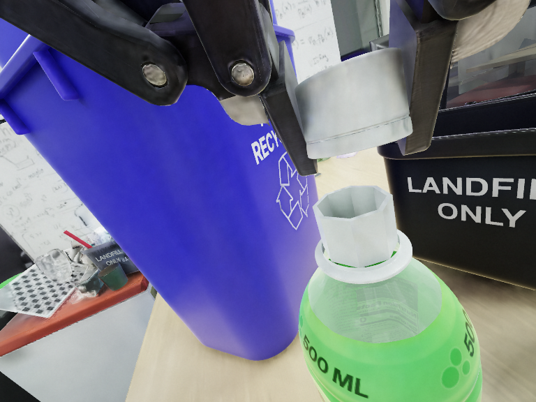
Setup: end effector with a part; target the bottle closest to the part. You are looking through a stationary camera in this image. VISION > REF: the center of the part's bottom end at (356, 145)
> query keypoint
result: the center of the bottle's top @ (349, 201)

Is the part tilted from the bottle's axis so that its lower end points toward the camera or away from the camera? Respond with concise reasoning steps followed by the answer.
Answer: If it were straight, the part would be seen about 75° from end-on
It's seen about 83° from end-on
Its tail end leans 83 - 75 = 8° away from the camera, so its lower end points toward the camera
=> toward

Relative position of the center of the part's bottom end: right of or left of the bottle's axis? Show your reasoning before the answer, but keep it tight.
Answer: Lower end at (356, 145), bottle at (349, 201)
Gap along the axis ≈ 16.4 mm
Pushed straight on, it lands at (364, 193)
Its miss has a component of 16.4 px right
Scale that way ≈ 3.27 px/mm
Offset = 16.4 / 3.27 = 5.0 mm
=> right

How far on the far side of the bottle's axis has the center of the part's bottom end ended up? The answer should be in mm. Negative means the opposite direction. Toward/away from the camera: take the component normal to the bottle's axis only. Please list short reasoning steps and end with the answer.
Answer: Lower end at (356, 145), bottle at (349, 201)
Gap along the axis ≈ 16.4 mm
Pushed straight on, it lands at (364, 193)
Its miss has a component of 5.4 px away from the camera
Scale that way ≈ 1.36 px/mm
Offset = 5.4 / 1.36 = 4.0 mm
=> +4.0

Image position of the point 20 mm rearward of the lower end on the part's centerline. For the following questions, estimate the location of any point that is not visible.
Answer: (343, 75)

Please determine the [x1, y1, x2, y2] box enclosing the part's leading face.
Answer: [308, 131, 412, 159]

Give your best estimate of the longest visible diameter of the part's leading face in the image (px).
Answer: 107 px

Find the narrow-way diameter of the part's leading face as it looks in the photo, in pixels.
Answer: 12 px

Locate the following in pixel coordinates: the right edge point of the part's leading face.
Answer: (412, 131)

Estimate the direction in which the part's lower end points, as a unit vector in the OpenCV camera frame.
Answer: [0.28, 0.93, 0.24]

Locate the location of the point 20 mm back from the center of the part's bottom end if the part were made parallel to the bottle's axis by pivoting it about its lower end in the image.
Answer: (344, 74)
